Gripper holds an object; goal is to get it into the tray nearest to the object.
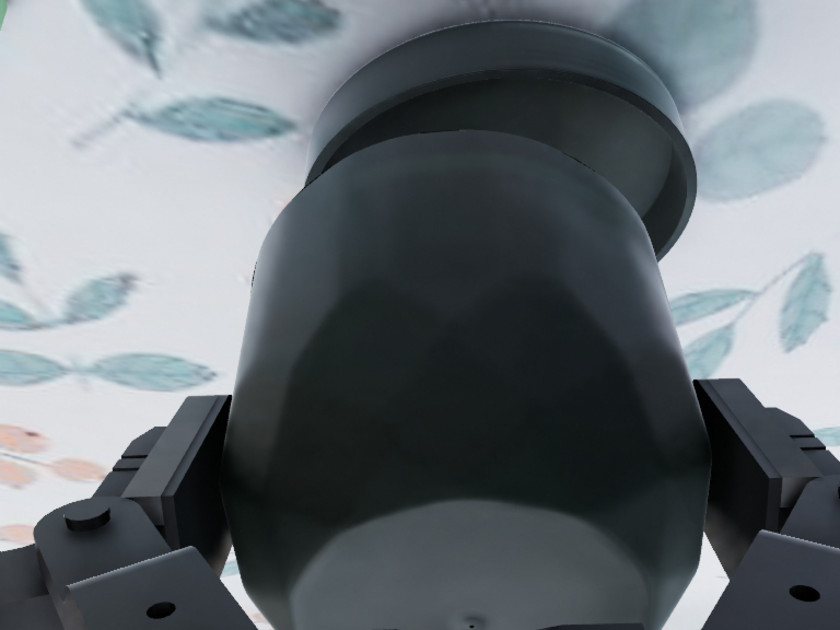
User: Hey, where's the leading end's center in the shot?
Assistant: (455, 319)
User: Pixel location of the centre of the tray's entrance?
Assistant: (497, 219)
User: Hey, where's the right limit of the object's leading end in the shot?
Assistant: (662, 302)
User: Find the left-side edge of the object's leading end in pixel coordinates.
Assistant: (254, 336)
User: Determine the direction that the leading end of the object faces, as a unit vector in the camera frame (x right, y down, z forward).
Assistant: [0.00, -0.58, 0.82]
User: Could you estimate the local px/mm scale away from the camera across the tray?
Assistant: 3.0
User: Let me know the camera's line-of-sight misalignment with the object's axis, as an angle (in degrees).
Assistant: 36°
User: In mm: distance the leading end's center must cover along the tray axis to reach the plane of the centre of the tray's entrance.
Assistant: 31.0 mm
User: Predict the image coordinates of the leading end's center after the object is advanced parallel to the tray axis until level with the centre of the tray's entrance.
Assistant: (448, 194)
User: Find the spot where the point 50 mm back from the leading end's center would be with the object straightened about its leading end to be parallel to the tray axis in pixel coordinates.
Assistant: (471, 582)
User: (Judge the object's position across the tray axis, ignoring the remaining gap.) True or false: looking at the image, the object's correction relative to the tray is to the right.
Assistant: True
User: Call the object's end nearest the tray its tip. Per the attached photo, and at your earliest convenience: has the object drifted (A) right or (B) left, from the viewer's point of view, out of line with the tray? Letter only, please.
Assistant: B
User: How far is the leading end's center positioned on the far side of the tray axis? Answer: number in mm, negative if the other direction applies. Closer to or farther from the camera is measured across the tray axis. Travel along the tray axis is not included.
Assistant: -9.7
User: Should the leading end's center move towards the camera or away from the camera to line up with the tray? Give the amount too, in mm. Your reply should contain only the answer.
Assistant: away, 9.7 mm
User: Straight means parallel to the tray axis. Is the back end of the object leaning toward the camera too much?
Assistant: Yes
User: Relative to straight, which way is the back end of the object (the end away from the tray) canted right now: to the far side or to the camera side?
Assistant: Camera side
